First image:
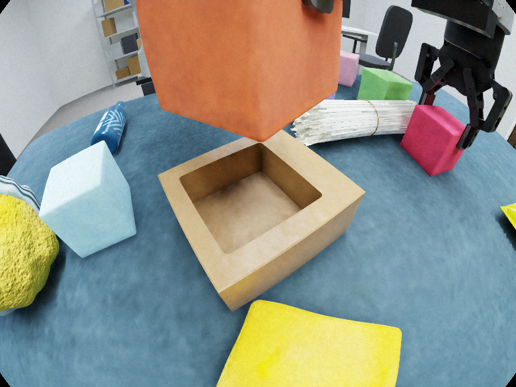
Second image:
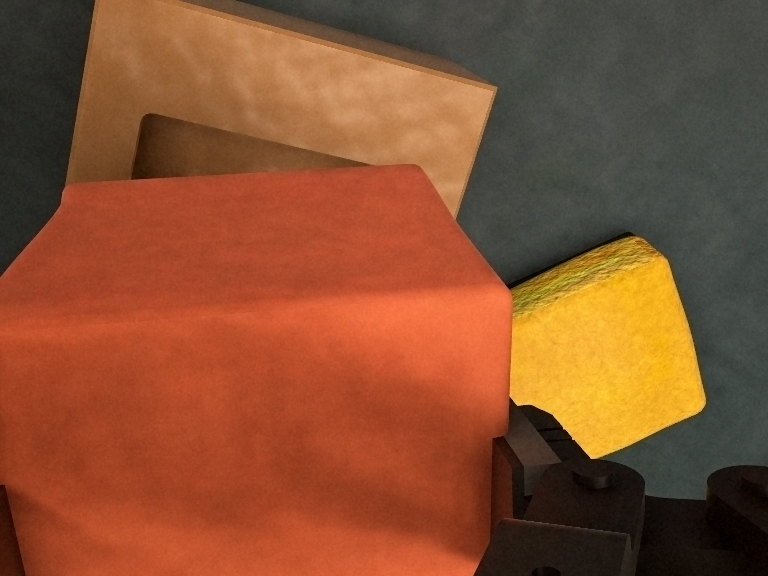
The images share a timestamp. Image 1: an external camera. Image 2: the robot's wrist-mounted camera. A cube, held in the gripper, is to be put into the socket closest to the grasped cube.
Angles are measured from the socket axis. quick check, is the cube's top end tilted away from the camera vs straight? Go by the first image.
yes
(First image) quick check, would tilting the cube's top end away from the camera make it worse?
yes
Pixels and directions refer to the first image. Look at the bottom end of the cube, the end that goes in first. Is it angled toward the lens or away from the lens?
toward
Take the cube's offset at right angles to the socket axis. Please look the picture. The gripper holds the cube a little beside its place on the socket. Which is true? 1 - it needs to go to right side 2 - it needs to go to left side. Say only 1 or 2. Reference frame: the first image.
2
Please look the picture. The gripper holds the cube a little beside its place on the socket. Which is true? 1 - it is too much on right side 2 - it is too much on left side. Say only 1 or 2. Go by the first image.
1
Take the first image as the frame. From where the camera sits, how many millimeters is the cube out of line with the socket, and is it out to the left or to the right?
6.0 mm, to the right
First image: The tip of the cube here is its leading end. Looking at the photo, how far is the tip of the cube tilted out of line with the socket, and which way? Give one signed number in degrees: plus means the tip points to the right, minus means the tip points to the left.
2°
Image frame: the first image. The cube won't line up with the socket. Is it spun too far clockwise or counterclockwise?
It's spun 17° too far counterclockwise.
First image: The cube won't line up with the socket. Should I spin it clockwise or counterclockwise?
Spin it 17° clockwise.
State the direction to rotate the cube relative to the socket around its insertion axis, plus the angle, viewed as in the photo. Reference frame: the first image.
clockwise, 17°
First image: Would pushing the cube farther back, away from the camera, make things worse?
Yes
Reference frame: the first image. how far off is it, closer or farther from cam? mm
farther, 7.4 mm
